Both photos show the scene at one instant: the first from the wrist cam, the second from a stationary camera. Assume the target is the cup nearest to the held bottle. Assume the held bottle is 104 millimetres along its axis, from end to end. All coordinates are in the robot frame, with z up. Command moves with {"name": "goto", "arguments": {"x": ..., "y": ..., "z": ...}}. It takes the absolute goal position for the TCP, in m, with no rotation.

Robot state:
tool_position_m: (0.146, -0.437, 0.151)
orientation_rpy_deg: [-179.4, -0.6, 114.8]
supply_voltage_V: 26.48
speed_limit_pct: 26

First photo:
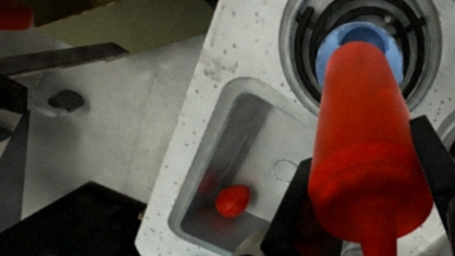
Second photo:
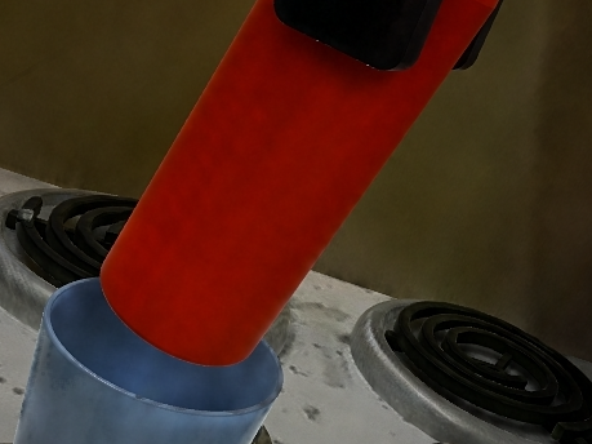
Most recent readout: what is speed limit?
26%
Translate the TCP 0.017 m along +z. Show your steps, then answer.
Now at (0.146, -0.437, 0.151)
Move by (0.000, 0.000, 0.017)
x: 0.146 + 0.000 = 0.146
y: -0.437 + 0.000 = -0.437
z: 0.151 + 0.017 = 0.168
Final answer: {"name": "goto", "arguments": {"x": 0.146, "y": -0.437, "z": 0.168}}
